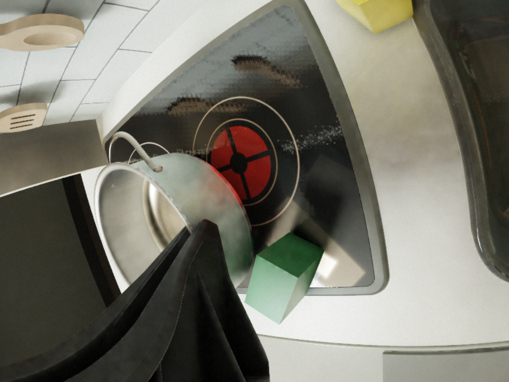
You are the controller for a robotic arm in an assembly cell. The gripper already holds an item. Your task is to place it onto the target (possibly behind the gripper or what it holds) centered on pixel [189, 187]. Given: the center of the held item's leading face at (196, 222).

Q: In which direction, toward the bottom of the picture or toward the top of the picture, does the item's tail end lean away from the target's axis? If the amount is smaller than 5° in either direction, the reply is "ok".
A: Down
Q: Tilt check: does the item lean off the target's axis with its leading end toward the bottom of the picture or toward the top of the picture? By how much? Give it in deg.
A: 7° up
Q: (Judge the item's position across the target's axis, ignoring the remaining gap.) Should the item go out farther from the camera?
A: Yes
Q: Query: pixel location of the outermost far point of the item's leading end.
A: (162, 230)
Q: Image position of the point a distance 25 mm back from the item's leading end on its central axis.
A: (172, 236)
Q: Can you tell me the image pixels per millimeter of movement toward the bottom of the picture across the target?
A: 1.2
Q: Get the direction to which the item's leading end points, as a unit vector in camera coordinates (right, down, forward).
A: [0.60, -0.40, 0.69]
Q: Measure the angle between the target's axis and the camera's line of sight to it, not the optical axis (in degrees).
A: 49
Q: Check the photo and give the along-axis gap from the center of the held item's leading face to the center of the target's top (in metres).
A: 0.0167
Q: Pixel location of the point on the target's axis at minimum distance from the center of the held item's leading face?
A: (173, 191)
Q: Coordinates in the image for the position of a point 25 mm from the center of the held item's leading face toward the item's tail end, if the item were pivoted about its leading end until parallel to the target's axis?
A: (171, 232)
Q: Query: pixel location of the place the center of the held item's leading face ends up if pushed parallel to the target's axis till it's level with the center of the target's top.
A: (211, 216)
